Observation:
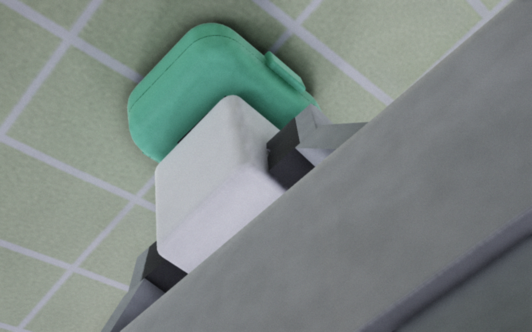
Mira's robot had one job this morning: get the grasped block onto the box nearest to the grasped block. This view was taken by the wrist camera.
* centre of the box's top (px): (236, 144)
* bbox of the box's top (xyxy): [129, 52, 334, 216]
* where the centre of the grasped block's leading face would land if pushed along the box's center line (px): (230, 153)
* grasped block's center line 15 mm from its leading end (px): (238, 196)

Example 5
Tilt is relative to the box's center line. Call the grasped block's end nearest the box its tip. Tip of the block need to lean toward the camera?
Yes

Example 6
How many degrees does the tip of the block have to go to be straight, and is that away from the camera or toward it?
7°, toward the camera

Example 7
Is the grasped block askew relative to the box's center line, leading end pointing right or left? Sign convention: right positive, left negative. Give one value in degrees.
+2

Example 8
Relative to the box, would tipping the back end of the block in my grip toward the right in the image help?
Yes

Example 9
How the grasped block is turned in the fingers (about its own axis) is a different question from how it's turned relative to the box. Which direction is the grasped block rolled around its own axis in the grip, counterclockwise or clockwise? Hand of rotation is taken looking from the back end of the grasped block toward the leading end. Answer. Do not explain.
counterclockwise

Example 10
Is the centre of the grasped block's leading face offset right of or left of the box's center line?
left

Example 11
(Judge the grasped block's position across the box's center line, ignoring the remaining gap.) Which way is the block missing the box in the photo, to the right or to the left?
It's missing it to the left.

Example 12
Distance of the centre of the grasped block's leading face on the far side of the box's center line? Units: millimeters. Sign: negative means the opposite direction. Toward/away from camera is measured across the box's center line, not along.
+3

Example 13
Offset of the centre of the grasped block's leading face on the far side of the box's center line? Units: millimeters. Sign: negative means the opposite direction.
+3
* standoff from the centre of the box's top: 5 mm
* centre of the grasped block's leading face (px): (233, 165)
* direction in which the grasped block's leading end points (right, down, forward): [-0.13, -0.53, 0.84]
